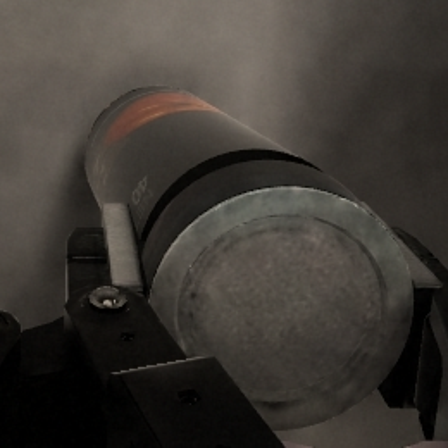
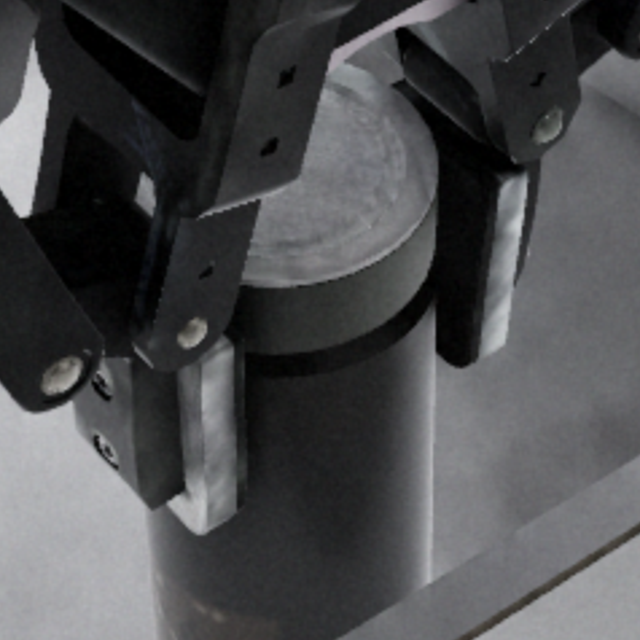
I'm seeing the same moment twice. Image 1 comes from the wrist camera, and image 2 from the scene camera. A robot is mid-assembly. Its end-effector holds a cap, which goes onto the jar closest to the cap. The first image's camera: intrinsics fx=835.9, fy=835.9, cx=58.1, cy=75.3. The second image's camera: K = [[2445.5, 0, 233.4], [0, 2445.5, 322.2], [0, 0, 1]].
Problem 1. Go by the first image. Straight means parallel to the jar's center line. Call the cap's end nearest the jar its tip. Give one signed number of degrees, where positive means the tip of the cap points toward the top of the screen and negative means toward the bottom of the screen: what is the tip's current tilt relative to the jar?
6
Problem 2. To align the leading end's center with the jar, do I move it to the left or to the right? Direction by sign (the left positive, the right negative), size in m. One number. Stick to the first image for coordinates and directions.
-0.0004
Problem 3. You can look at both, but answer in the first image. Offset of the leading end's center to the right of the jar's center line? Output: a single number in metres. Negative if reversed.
-0.0004
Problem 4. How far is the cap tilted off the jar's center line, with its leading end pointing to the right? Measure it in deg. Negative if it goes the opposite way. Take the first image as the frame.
3
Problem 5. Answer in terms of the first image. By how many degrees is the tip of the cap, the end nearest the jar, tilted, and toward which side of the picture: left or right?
3° to the right
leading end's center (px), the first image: (260, 275)
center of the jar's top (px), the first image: (251, 262)
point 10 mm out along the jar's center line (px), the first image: (269, 283)
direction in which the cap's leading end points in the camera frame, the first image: [-0.01, -0.22, 0.97]
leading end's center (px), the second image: (274, 233)
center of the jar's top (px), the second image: (279, 272)
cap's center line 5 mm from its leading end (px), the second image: (274, 205)
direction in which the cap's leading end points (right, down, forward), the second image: [0.02, 0.67, 0.74]
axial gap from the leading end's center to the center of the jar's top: 0.0065 m
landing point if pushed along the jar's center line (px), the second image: (276, 273)
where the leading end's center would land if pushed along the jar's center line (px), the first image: (248, 262)
